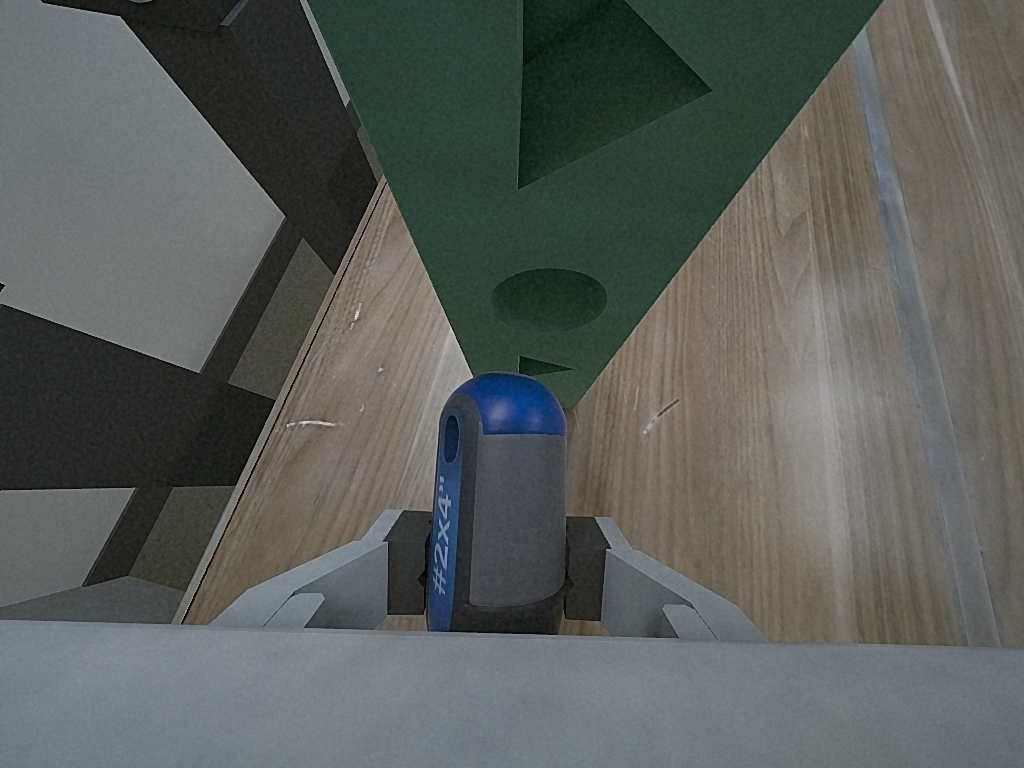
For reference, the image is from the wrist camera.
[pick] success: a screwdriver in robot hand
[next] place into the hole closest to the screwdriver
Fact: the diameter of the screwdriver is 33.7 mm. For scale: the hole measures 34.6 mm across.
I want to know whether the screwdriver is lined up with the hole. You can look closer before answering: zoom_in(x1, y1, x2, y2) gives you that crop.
zoom_in(260, 188, 840, 768)
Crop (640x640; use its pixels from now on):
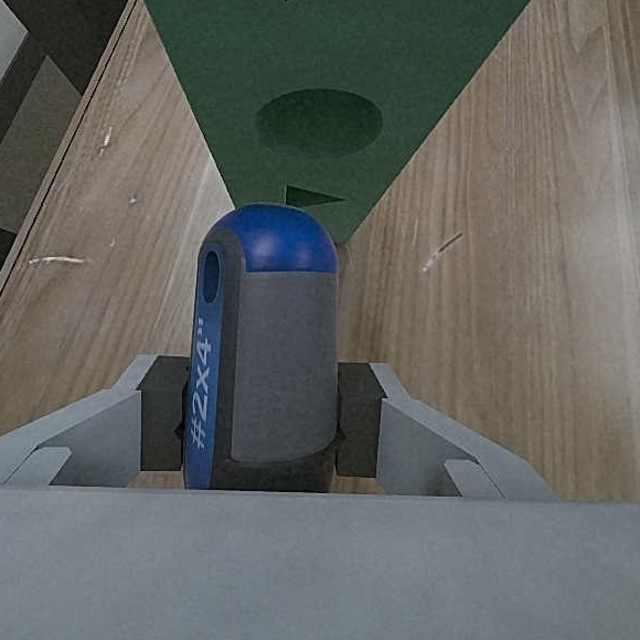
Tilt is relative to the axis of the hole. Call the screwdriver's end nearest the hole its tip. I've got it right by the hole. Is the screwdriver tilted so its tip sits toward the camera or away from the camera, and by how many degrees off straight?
Tip toward the camera, 7°
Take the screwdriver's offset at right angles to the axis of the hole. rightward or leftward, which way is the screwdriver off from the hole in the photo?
leftward
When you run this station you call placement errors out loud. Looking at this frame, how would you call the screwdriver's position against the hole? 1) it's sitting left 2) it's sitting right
1
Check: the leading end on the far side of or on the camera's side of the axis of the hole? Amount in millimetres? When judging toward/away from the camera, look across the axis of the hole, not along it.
camera's side, 0.5 mm
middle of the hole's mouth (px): x=316, y=130
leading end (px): x=271, y=206
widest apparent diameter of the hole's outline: 130 px
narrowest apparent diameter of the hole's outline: 70 px
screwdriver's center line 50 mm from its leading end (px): x=261, y=423
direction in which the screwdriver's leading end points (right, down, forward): [0.04, -0.98, 0.18]
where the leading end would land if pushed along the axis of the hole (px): x=274, y=128
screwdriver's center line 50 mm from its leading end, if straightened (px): x=260, y=433
